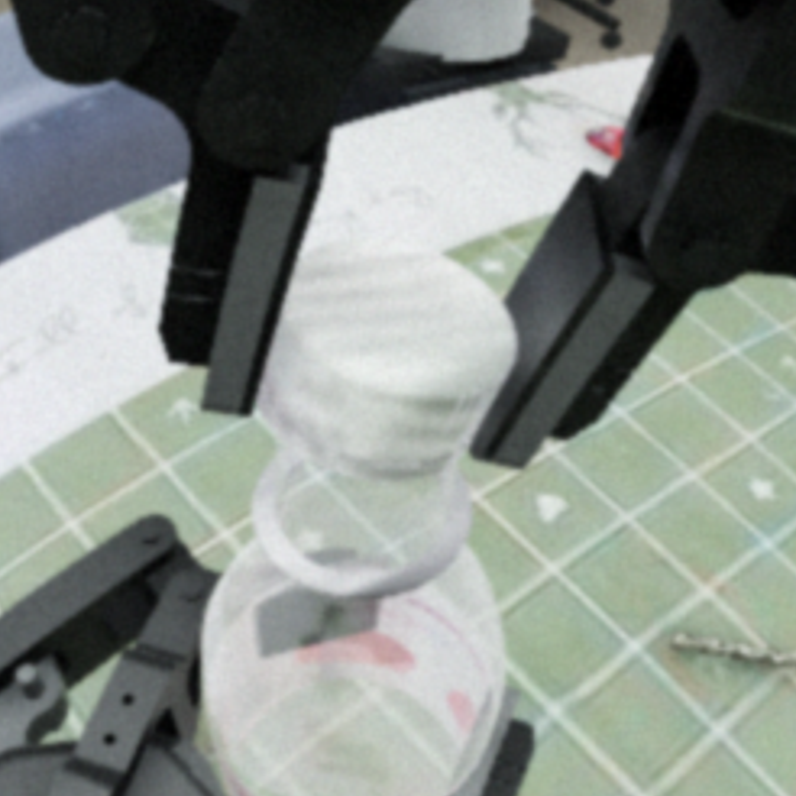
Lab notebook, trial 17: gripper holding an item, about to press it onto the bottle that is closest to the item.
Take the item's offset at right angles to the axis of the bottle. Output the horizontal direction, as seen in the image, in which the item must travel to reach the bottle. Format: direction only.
right
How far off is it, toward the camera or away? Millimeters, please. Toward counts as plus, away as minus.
-3 mm
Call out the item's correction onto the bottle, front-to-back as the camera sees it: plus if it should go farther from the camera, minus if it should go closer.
-3 mm
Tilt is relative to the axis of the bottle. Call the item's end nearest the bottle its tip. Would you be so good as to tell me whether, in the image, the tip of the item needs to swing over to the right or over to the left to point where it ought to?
It needs to swing 12° over to the right.
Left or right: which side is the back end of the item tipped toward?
Right
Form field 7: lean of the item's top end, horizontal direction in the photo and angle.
Right, 12°
